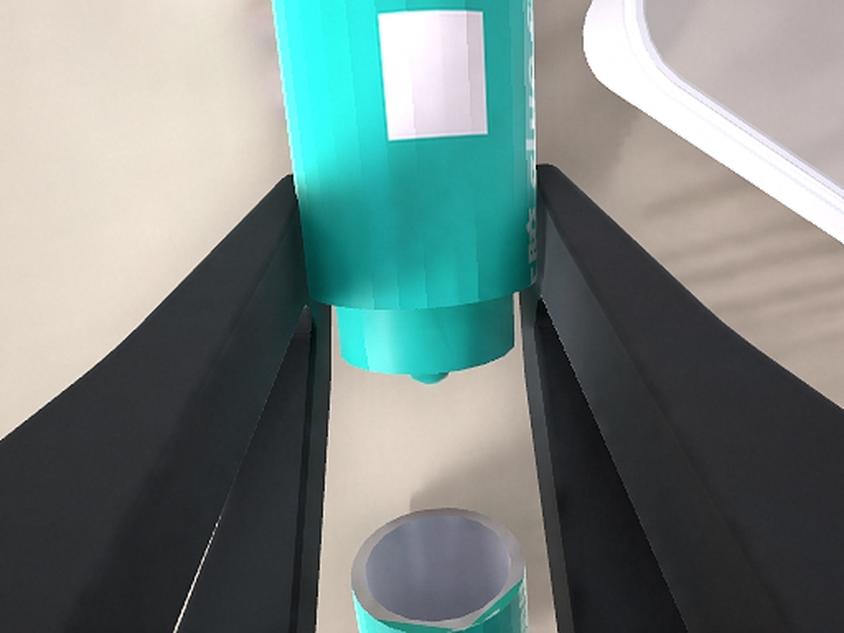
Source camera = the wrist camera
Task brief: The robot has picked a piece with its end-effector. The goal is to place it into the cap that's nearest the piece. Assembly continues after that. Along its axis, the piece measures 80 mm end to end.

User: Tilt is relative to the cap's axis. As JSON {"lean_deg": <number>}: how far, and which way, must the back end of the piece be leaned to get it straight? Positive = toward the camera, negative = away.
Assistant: {"lean_deg": 3}
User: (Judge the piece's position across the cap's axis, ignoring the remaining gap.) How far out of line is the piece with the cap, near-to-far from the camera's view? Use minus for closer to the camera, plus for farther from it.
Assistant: -7.3 mm
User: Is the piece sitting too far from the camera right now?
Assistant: No
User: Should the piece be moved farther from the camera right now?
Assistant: Yes
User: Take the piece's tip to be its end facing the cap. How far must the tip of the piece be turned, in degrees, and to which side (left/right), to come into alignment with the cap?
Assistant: 2 degrees, right
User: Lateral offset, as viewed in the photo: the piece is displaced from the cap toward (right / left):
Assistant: Right
